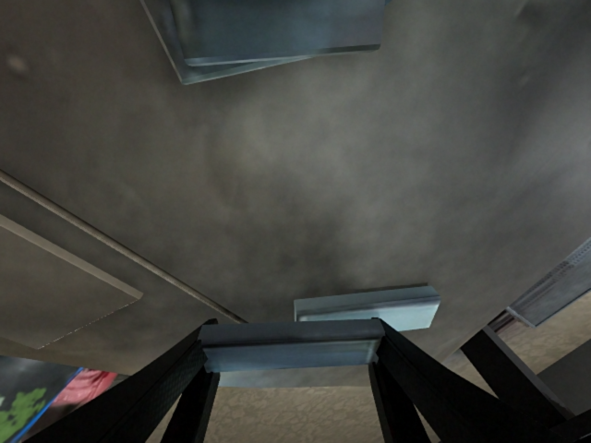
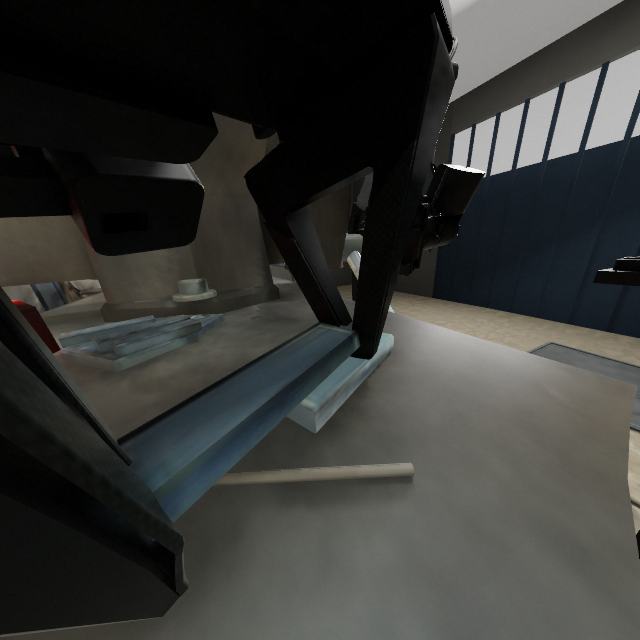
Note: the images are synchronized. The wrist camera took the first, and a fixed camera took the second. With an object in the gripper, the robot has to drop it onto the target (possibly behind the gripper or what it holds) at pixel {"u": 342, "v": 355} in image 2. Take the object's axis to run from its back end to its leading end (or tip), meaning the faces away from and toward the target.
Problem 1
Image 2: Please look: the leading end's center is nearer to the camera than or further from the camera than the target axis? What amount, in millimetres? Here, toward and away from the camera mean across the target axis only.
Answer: nearer, 22.7 mm

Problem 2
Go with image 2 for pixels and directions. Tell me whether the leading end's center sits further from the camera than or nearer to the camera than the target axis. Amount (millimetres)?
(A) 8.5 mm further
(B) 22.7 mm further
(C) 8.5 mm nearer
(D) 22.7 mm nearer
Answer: D

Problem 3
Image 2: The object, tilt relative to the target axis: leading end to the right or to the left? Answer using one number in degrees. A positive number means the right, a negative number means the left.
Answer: 3

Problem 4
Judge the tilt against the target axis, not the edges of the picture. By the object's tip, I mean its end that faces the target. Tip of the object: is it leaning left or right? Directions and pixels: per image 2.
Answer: Right.

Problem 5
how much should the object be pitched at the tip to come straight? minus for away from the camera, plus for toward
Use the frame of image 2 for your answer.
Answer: +3°

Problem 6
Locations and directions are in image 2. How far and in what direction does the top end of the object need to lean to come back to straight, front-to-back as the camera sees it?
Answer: 3° away from the camera

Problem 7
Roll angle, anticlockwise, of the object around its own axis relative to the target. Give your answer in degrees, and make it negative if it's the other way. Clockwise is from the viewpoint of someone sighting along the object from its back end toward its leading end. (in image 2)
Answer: -1

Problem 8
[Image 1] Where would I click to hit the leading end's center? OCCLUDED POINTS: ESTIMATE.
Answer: (292, 337)

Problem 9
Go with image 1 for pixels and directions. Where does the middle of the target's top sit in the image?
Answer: (367, 322)

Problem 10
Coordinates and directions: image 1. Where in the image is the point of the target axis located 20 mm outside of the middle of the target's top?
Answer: (392, 374)

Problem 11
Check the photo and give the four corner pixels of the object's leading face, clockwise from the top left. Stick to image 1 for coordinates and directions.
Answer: (202, 324), (378, 317), (370, 348), (211, 356)

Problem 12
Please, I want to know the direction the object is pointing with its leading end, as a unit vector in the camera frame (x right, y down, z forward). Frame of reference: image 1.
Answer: [-0.05, -0.48, 0.87]

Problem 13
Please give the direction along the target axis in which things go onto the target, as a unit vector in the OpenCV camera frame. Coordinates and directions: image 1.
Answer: [-0.13, -0.49, 0.86]

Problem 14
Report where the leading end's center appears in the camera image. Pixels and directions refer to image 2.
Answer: (276, 389)

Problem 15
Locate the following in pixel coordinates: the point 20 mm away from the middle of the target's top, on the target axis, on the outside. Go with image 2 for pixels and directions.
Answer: (341, 304)

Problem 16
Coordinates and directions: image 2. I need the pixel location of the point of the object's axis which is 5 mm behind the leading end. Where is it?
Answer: (273, 373)

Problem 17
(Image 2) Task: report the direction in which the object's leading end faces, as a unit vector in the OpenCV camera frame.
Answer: [0.11, 0.93, 0.36]

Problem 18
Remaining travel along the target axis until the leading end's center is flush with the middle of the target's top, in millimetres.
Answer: 3.6 mm

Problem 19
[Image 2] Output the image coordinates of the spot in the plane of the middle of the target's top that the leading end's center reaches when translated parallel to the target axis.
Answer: (278, 400)

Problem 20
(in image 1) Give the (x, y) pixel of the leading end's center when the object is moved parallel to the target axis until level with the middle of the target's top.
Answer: (291, 328)

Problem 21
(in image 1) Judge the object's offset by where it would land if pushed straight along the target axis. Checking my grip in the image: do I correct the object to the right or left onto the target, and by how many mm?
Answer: Right, 30.0 mm
